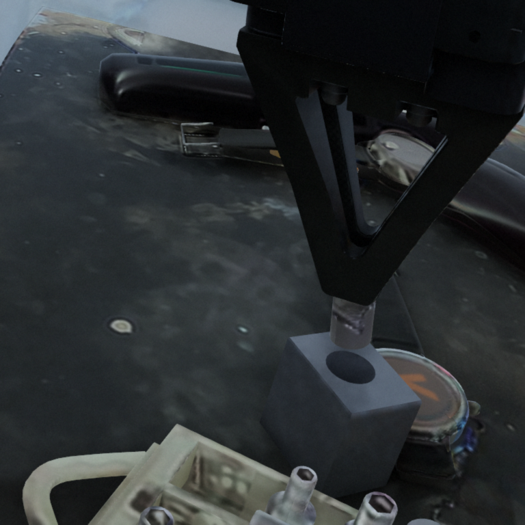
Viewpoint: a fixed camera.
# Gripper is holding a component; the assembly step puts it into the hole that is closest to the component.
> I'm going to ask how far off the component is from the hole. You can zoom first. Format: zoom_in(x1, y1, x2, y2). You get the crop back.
zoom_in(270, 290, 390, 410)
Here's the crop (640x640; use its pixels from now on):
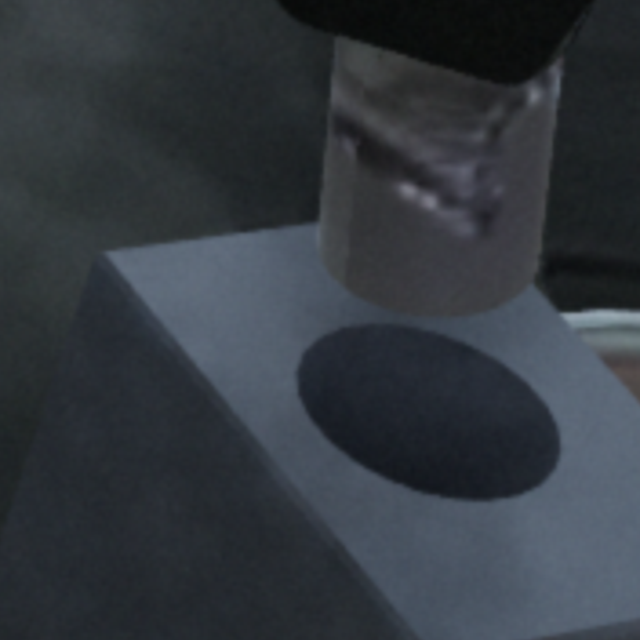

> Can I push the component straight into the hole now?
Not yet. Tilt the component's top 12° right, pivoting on its leading end. Move the component 2.9 mm right and 5.4 mm closer to the camera. Then push it straight in.

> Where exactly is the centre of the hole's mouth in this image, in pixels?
(428, 410)

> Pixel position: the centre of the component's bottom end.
(426, 261)

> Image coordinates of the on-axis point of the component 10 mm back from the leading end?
(443, 102)

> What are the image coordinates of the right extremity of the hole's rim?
(559, 461)

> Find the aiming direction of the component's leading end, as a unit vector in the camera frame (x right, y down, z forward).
[-0.05, 0.88, 0.47]

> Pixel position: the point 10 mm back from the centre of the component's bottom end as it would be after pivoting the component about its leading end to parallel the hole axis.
(482, 113)

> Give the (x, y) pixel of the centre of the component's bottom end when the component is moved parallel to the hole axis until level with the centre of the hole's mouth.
(397, 339)
